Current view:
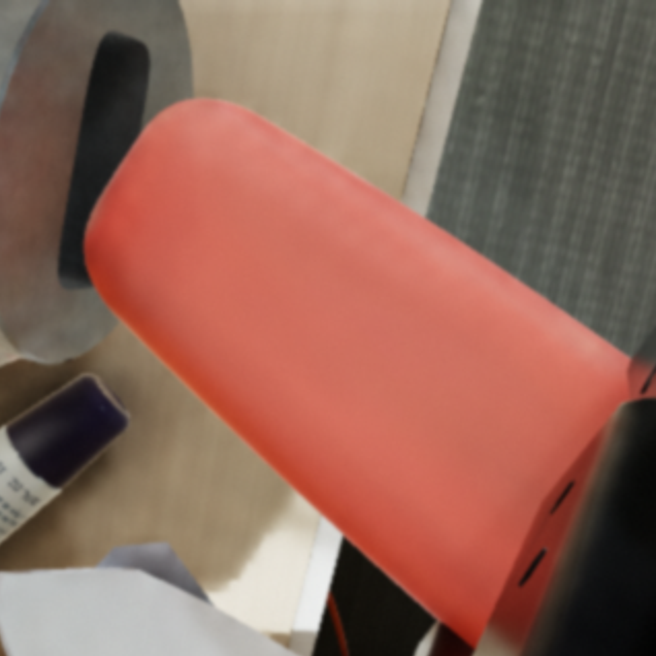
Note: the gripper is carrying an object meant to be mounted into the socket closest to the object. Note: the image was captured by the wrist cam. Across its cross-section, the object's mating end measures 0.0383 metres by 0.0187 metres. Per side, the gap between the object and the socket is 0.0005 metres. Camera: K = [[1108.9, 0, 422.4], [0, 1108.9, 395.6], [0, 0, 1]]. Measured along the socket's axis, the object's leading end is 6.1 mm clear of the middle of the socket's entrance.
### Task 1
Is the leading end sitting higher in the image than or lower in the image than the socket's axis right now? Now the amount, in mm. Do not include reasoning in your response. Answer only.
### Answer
Higher, 0.3 mm
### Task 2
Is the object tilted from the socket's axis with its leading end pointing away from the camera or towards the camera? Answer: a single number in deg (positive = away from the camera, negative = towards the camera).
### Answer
+9
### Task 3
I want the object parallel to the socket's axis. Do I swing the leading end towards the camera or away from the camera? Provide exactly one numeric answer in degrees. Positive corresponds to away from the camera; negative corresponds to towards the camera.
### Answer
-9
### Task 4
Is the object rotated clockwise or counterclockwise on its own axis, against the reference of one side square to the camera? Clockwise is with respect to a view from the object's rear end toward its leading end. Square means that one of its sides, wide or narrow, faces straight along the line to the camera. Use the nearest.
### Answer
Counterclockwise
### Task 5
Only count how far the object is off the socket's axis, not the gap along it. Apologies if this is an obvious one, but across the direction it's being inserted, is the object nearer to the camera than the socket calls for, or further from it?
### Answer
nearer
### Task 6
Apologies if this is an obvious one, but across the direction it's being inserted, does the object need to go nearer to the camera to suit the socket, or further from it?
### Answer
further
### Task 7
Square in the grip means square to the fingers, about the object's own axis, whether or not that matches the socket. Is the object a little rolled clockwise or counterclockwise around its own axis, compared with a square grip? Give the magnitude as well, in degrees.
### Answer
Clockwise, 5°
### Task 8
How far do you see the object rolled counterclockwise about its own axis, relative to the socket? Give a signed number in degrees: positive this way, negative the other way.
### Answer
-7
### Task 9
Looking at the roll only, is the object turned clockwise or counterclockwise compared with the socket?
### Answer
Clockwise
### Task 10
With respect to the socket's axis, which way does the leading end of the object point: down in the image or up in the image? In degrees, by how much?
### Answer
Up, 20°
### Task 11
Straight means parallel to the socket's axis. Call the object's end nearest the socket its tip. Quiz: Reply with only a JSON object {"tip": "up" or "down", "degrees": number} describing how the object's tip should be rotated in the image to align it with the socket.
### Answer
{"tip": "down", "degrees": 20}
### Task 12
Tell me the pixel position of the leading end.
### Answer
[133, 170]
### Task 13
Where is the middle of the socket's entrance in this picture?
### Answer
[104, 165]
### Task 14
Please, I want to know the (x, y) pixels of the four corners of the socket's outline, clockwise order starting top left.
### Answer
[98, 25], [156, 45], [110, 284], [49, 293]
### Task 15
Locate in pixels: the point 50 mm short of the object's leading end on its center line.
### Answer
[384, 368]
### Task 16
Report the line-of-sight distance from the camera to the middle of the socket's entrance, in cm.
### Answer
18.2 cm
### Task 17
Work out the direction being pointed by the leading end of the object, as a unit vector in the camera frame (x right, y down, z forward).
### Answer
[-0.76, -0.60, 0.23]
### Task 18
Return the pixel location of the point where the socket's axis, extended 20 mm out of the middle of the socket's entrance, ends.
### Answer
[225, 197]
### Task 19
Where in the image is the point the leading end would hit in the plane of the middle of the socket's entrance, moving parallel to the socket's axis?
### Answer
[96, 160]
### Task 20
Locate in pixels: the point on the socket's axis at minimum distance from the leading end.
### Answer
[141, 175]
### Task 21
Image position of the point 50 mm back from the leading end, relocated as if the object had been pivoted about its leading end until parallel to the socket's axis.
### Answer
[450, 256]
